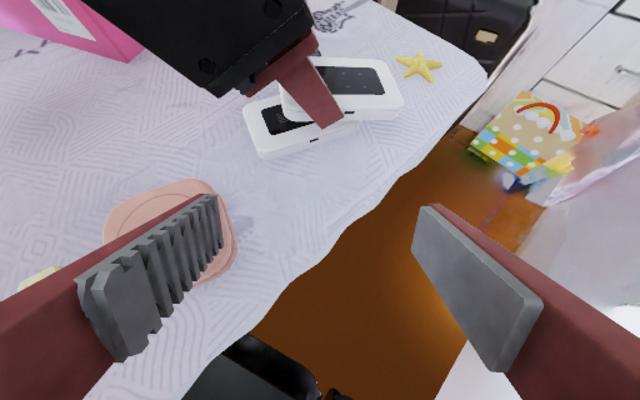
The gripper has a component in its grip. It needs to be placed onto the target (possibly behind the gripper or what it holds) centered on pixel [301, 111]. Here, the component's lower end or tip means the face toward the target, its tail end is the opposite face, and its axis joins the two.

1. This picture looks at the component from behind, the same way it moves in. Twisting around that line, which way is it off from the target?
Clockwise.
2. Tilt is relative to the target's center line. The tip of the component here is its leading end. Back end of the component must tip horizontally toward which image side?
Left
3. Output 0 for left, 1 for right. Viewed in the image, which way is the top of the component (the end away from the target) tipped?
1
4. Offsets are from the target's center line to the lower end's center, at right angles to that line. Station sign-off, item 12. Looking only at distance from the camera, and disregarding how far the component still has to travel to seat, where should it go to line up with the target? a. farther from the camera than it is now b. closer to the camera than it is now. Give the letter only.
b
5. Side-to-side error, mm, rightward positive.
30.9 mm
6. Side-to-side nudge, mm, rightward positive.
-30.9 mm
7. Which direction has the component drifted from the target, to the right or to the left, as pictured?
It has drifted to the right.
